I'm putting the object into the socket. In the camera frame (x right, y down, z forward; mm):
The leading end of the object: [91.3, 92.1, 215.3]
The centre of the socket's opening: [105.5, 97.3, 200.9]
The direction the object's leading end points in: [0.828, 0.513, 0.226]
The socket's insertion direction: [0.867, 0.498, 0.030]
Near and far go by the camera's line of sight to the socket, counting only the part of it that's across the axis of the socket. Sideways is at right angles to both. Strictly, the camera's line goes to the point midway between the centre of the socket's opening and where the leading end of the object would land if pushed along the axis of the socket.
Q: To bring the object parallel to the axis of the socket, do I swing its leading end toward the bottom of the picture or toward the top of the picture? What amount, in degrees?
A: 0°

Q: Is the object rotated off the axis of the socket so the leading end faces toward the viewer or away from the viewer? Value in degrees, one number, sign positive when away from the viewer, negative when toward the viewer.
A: +12

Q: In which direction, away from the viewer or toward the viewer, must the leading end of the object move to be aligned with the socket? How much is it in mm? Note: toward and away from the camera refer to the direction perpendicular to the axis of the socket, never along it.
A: Toward, 15.1 mm
